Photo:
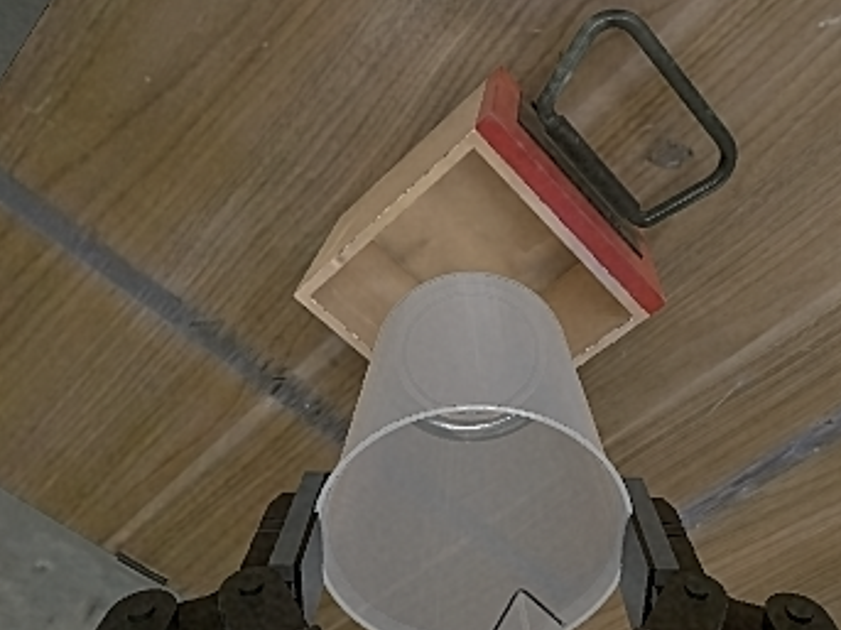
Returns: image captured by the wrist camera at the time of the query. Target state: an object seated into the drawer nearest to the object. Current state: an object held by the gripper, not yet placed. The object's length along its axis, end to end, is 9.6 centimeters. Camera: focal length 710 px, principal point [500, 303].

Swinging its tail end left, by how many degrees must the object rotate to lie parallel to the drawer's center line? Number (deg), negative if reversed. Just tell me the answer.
4
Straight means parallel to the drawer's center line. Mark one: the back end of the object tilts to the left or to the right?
right
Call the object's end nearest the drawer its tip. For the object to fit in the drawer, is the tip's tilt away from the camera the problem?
Yes
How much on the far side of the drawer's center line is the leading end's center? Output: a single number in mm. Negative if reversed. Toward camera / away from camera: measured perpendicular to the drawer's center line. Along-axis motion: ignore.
-15.8
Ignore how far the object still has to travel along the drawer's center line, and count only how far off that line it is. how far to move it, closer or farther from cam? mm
farther, 15.8 mm
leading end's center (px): [471, 353]
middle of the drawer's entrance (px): [471, 306]
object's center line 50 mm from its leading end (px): [472, 432]
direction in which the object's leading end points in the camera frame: [-0.05, -0.40, 0.91]
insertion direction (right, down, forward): [0.04, -0.50, 0.87]
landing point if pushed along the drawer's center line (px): [481, 276]
